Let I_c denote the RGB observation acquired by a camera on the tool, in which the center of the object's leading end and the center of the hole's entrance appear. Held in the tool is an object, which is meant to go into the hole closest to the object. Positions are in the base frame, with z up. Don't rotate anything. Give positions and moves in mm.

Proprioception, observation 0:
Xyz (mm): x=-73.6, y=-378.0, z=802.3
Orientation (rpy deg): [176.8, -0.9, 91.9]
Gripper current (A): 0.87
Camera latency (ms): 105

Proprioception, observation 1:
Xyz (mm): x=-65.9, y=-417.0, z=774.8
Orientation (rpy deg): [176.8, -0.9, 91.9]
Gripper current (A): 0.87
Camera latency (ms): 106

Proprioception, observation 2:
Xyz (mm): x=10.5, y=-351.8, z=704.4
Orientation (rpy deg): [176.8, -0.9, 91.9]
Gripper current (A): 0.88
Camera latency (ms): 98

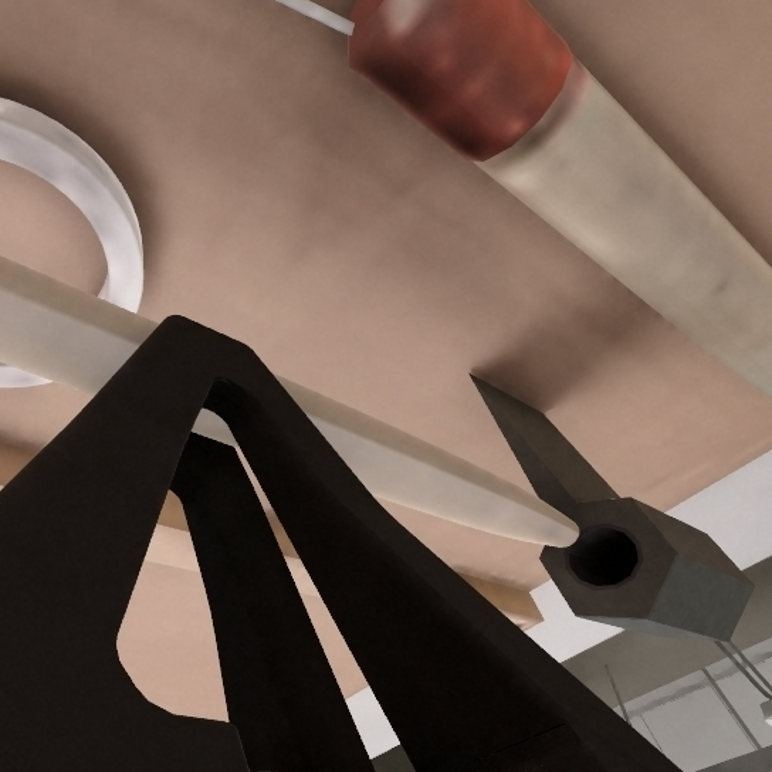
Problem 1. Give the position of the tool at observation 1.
x=-65.9, y=-417.0, z=774.8

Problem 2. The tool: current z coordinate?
704.4 mm
